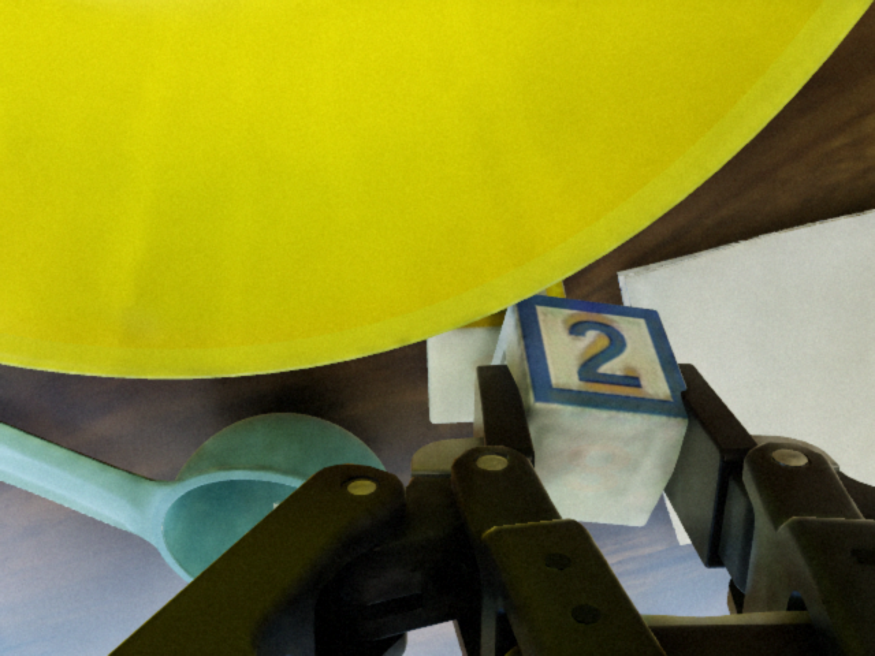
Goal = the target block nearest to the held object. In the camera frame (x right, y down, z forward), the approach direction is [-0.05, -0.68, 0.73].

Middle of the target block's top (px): (497, 377)
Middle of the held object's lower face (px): (565, 355)
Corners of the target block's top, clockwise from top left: (425, 329), (573, 322), (562, 419), (429, 426)
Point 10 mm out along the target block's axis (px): (502, 412)
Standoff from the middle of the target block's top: 2 mm
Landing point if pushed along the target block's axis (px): (564, 347)
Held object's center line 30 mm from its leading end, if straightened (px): (591, 473)
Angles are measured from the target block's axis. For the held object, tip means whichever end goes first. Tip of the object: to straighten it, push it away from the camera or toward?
Toward
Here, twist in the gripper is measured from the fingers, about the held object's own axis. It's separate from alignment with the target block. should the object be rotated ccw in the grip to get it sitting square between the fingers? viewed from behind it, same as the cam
yes
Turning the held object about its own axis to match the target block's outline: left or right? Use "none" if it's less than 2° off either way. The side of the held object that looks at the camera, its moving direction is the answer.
Left
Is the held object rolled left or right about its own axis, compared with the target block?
Right
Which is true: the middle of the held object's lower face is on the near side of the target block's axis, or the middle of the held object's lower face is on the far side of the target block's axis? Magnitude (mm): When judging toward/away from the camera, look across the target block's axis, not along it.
Near side, 6 mm
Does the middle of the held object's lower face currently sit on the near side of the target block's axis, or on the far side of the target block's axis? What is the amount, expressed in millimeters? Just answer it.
Near side, 6 mm
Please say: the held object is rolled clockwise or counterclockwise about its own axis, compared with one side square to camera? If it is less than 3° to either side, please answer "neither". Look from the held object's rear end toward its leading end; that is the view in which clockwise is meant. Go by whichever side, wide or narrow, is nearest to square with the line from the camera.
Clockwise
